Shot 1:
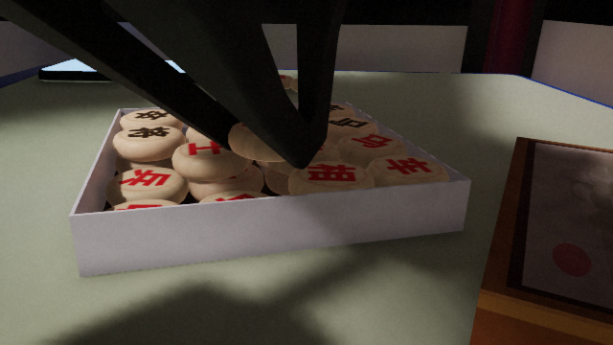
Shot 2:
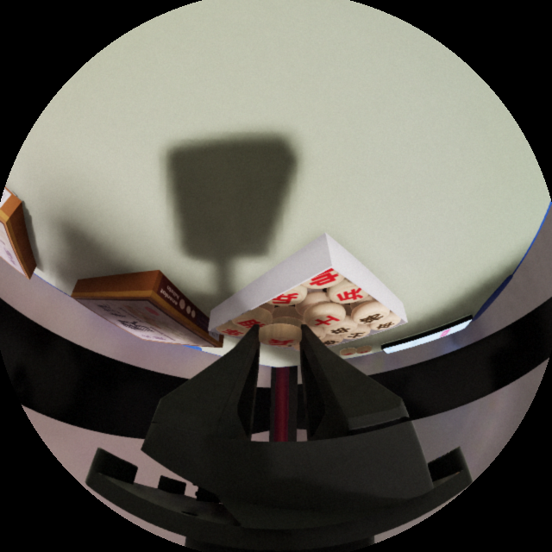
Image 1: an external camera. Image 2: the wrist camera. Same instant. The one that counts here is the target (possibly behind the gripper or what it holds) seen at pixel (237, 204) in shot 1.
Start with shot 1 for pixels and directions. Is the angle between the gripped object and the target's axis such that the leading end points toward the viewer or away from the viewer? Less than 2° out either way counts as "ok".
ok
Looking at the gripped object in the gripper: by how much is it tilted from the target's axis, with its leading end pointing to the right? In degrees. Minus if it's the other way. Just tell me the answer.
-1
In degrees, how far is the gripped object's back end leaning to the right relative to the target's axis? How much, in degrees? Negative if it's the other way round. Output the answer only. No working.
1
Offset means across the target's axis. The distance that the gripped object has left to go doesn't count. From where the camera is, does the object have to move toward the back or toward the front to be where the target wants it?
front
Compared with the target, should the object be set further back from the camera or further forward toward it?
Further forward
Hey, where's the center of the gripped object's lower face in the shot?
(271, 151)
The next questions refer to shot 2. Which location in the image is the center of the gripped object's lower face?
(280, 329)
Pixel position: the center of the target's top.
(283, 298)
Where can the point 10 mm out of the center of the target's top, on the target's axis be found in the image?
(283, 314)
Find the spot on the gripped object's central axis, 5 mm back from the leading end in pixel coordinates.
(280, 337)
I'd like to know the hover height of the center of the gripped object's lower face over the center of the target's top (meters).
0.0133 m
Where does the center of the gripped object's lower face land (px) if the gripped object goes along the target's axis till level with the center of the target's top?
(280, 308)
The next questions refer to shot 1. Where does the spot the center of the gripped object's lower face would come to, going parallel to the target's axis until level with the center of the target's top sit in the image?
(271, 189)
